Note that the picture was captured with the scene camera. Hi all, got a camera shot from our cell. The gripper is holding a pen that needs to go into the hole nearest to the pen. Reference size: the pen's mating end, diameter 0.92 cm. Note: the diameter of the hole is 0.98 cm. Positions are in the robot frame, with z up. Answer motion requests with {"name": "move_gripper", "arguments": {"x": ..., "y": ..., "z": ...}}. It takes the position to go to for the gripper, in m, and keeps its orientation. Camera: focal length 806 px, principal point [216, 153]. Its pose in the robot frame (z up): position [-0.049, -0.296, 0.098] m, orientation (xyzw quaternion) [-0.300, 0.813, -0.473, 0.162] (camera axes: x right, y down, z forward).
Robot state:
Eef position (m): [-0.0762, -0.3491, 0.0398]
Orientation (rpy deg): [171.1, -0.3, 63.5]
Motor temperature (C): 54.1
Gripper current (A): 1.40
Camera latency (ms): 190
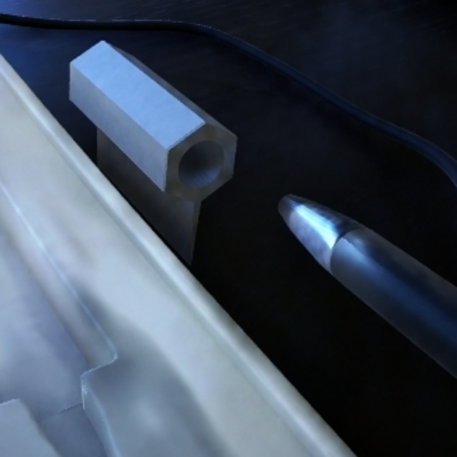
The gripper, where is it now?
[-0.0762, -0.3491, 0.0398]
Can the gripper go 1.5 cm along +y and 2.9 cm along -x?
{"name": "move_gripper", "arguments": {"x": -0.1052, "y": -0.3341, "z": 0.0398}}
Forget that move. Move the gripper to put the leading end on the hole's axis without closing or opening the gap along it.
{"name": "move_gripper", "arguments": {"x": -0.0736, "y": -0.3413, "z": 0.0422}}
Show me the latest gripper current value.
1.40 A
